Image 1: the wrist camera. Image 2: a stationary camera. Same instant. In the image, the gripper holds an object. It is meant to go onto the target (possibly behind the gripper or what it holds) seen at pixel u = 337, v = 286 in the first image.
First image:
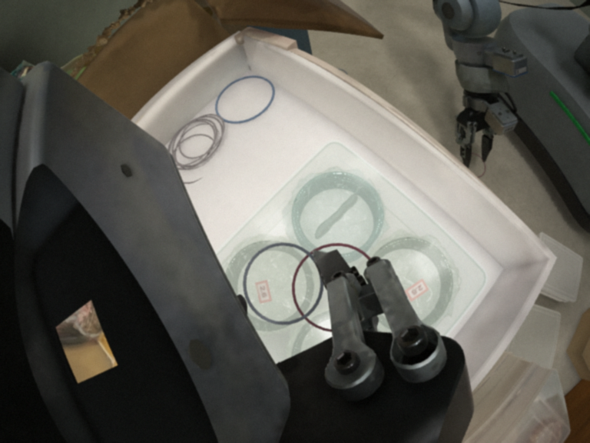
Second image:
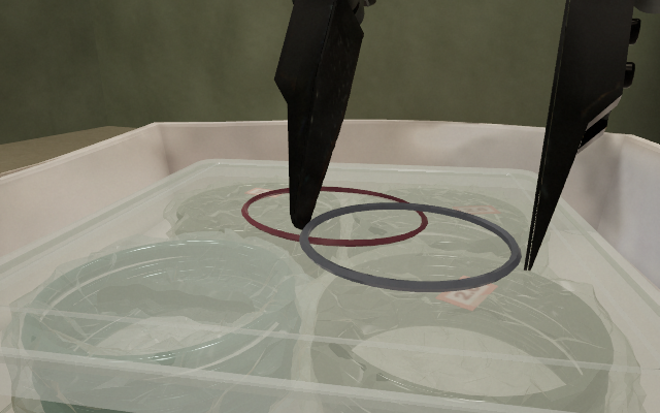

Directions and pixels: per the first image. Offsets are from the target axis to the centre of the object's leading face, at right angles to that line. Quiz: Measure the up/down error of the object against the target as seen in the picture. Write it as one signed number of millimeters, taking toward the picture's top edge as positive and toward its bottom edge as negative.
+2 mm
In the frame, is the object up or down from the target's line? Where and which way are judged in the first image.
It's up from the line in the frame.
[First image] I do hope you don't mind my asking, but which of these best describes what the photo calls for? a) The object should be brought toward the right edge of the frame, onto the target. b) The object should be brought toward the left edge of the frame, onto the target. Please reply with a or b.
a
